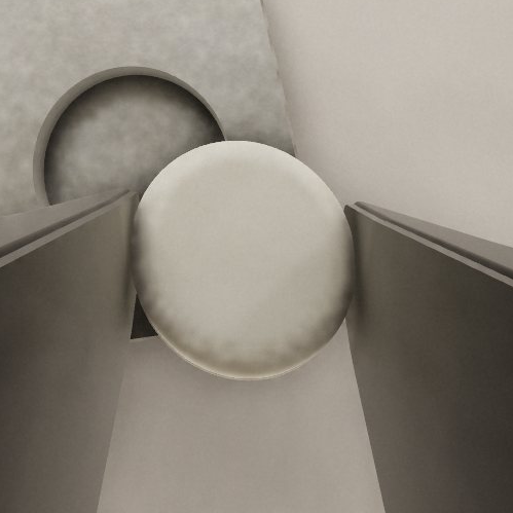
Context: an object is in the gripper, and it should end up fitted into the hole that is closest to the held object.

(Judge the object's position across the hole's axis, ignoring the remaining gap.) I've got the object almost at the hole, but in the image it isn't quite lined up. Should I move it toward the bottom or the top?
top
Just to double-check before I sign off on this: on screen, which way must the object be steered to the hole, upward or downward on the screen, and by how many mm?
Upward, 13.2 mm
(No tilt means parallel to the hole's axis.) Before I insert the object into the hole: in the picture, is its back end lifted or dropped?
Lifted
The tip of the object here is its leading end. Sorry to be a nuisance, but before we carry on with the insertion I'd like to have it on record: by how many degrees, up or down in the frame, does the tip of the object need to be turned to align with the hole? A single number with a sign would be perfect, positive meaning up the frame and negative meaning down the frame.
+11°
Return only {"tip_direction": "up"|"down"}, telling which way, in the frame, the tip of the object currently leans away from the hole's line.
{"tip_direction": "down"}
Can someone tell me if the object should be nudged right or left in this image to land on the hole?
It should be nudged left.
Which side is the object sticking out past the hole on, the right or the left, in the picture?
right
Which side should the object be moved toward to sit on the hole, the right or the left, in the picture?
left
